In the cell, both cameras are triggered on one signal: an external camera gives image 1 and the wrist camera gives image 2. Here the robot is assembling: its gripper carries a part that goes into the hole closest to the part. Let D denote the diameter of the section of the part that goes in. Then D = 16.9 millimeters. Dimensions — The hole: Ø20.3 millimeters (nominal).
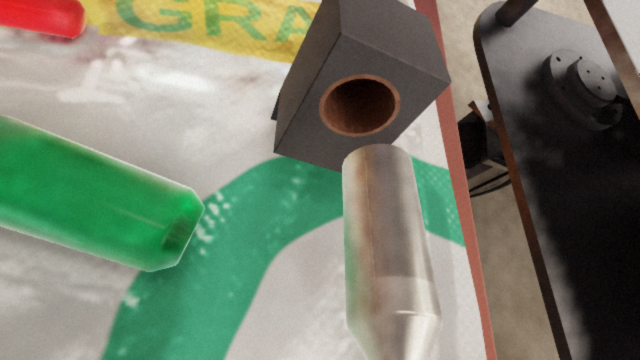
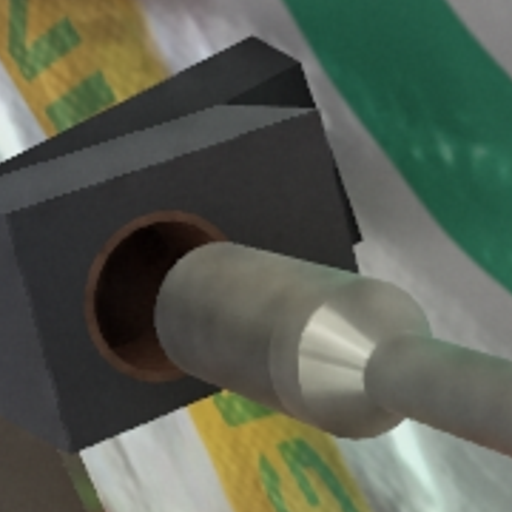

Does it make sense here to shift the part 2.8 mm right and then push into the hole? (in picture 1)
Not yet. That move goes the wrong way. Move the part 2.8 mm left. Then guide it straight in.
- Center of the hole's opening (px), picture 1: [359, 108]
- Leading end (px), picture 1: [376, 166]
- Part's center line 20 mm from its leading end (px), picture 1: [385, 241]
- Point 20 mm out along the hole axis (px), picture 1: [364, 163]
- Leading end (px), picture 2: [217, 309]
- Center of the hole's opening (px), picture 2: [166, 296]
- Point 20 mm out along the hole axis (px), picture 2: [231, 314]
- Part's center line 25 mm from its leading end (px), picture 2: [312, 343]
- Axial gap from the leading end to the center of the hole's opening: 21.8 mm
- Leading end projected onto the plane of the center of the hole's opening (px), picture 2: [147, 289]
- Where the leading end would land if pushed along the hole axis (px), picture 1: [368, 104]
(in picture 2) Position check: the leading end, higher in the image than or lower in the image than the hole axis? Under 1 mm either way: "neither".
neither
